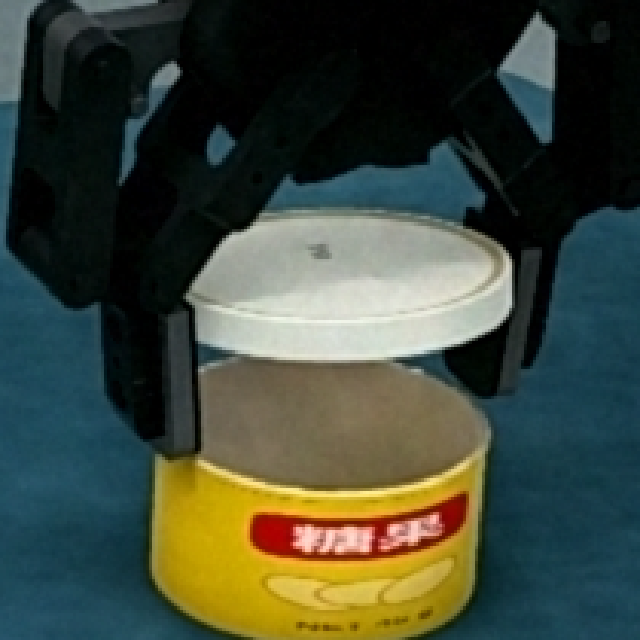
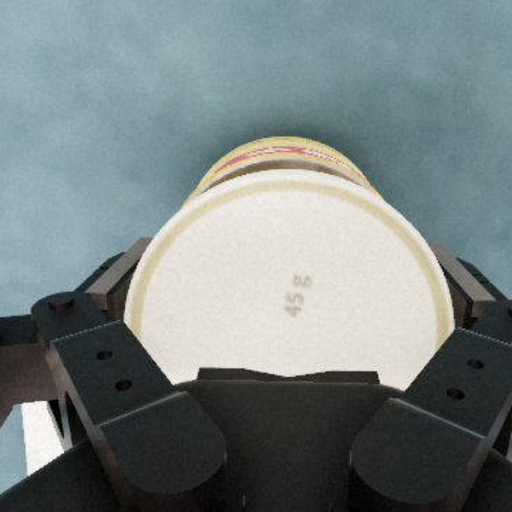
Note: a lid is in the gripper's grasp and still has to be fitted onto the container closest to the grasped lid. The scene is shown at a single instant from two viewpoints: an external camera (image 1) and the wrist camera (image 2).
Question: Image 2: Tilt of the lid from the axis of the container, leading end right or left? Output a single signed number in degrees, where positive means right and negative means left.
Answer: 0
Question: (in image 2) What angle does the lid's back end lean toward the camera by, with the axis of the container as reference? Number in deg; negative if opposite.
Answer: 7
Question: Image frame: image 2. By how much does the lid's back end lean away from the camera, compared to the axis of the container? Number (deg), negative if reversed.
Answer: -7
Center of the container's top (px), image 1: (322, 419)
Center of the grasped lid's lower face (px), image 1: (334, 303)
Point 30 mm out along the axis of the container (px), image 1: (331, 292)
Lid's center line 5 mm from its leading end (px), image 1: (334, 280)
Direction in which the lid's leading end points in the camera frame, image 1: [-0.01, 0.93, 0.37]
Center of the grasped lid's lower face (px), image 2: (287, 323)
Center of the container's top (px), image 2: (284, 273)
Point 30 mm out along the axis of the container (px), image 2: (285, 324)
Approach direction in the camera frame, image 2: [0.02, -0.29, 0.96]
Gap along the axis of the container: 28 mm
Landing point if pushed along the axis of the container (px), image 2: (286, 276)
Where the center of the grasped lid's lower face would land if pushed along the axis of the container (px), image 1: (326, 421)
